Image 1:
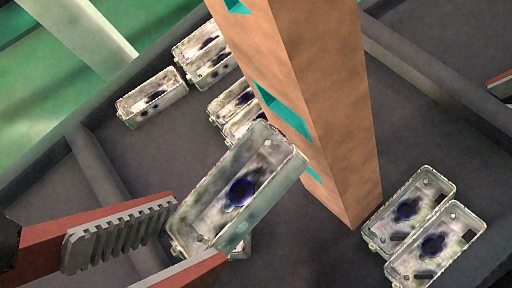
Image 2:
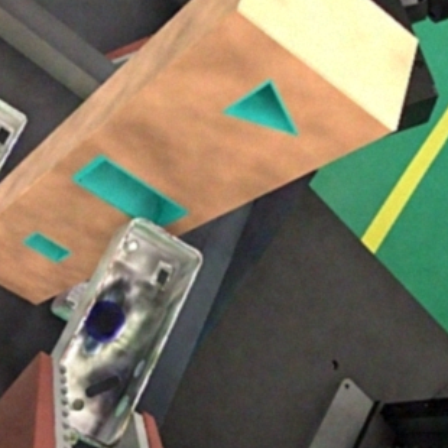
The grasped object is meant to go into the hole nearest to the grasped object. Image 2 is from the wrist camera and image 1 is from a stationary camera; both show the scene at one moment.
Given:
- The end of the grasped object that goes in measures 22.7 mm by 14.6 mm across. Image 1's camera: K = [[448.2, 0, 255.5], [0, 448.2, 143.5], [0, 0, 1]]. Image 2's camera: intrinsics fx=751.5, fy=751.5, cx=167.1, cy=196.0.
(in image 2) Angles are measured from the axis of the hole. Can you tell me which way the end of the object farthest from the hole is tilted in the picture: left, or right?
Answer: Left
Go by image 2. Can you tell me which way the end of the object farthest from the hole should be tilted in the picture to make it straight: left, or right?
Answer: Right
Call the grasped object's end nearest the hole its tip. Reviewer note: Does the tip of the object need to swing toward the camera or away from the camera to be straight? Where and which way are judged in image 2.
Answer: The tip needs to swing 8.3° away from the camera.
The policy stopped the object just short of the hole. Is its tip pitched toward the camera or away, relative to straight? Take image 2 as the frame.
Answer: Its tip is pitched toward the camera.
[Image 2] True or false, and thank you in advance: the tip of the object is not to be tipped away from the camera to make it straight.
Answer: False
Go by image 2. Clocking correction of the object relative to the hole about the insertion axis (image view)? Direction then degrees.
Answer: CW 5.6 deg
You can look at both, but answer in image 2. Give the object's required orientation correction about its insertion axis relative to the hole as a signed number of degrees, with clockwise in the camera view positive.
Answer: 5.6°
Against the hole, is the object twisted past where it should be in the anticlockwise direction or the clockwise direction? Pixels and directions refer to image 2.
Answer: anticlockwise
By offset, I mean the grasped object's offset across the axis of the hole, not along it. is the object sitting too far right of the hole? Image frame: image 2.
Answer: yes
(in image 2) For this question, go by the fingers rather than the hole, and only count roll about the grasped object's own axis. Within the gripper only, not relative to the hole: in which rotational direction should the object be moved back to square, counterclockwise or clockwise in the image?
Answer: Clockwise
